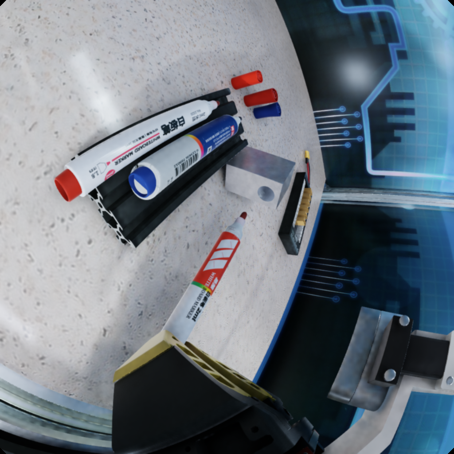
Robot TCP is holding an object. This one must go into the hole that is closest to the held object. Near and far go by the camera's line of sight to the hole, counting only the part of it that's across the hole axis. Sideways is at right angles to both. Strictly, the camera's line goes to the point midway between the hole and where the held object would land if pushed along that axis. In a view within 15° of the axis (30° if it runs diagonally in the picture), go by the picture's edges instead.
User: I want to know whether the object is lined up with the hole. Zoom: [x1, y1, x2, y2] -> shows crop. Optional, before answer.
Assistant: [190, 170, 330, 310]
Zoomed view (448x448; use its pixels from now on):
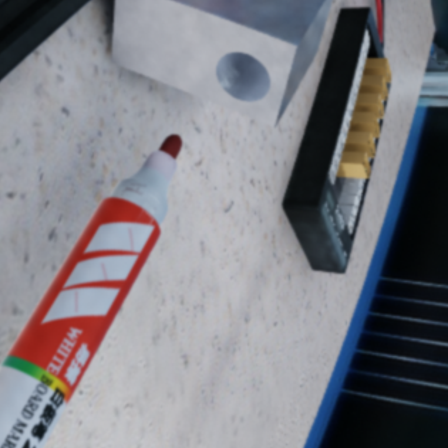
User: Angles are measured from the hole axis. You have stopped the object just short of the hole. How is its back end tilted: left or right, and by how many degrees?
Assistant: Right, 5°
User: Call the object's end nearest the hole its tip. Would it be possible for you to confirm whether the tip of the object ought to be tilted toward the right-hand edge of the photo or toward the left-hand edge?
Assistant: It ought to be tilted toward the right-hand edge.
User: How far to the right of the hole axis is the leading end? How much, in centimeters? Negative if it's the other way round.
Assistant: -0.50
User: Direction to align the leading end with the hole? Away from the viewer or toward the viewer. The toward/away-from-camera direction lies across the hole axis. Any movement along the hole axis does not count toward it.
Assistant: away
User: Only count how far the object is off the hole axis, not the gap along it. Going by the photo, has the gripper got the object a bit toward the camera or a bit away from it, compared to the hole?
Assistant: A bit toward the camera, 1.3 mm.
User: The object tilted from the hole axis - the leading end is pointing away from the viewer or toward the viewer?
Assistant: toward
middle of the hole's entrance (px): (242, 77)
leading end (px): (177, 135)
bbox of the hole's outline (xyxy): [216, 52, 270, 101]
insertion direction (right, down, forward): [0.48, -0.63, 0.60]
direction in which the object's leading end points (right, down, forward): [0.45, -0.74, 0.50]
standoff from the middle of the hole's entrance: 3.38 cm
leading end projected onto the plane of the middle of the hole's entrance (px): (230, 63)
